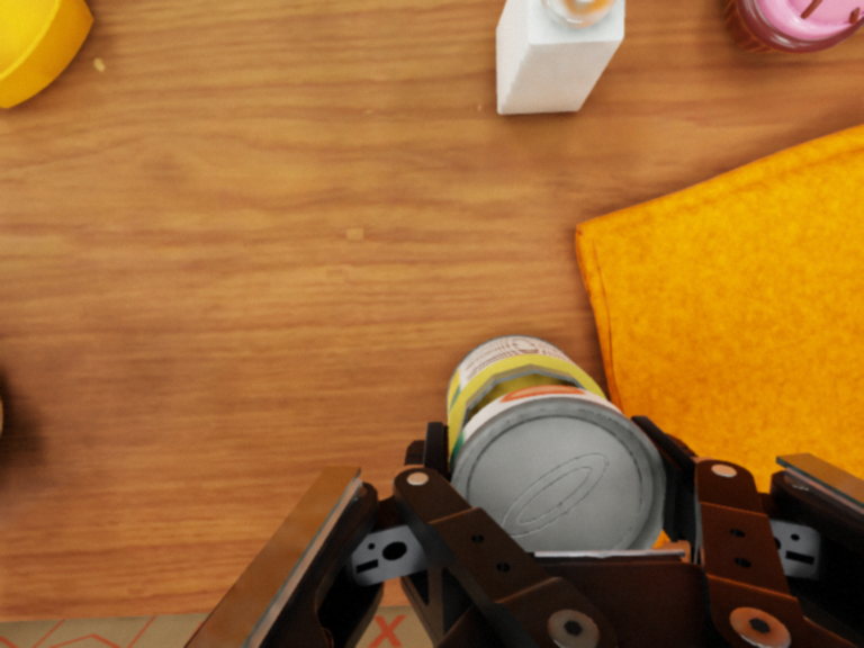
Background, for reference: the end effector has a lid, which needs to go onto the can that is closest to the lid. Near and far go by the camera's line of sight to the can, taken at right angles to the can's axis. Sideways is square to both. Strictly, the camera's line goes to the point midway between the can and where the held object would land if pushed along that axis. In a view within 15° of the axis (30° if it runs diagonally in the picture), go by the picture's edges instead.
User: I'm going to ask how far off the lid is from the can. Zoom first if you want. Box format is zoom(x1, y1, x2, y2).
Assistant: zoom(340, 280, 700, 640)
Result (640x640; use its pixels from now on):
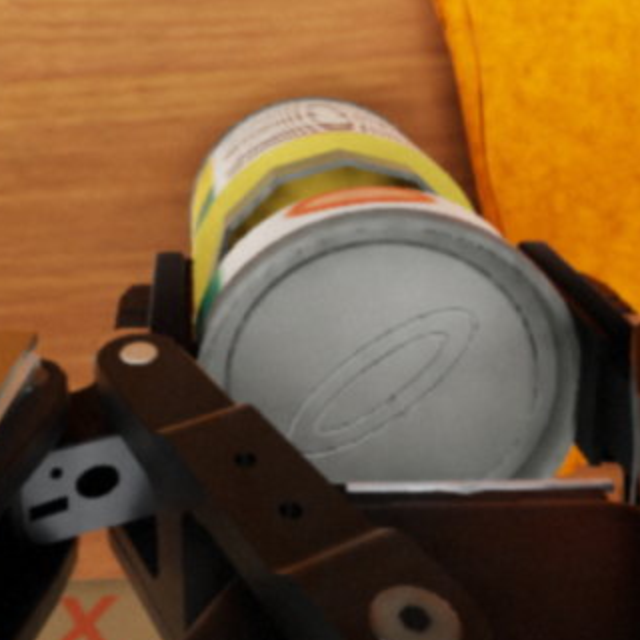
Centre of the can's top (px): (346, 293)
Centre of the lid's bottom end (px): (368, 352)
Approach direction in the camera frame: [0.03, -0.14, 0.99]
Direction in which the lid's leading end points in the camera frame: [0.03, -0.22, 0.97]
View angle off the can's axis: 25 degrees
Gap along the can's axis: 21 mm
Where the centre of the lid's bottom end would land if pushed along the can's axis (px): (346, 304)
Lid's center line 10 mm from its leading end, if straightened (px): (380, 380)

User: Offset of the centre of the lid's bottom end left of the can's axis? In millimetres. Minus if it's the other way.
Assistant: 1

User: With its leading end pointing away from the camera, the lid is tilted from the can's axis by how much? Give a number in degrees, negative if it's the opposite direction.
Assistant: -4

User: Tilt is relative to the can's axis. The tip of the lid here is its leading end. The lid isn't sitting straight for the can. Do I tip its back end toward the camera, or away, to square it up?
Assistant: Toward

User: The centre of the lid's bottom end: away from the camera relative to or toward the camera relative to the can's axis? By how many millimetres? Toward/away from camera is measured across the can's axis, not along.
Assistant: 2 mm away

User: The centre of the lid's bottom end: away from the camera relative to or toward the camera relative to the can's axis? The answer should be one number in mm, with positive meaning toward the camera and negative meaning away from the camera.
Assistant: -2
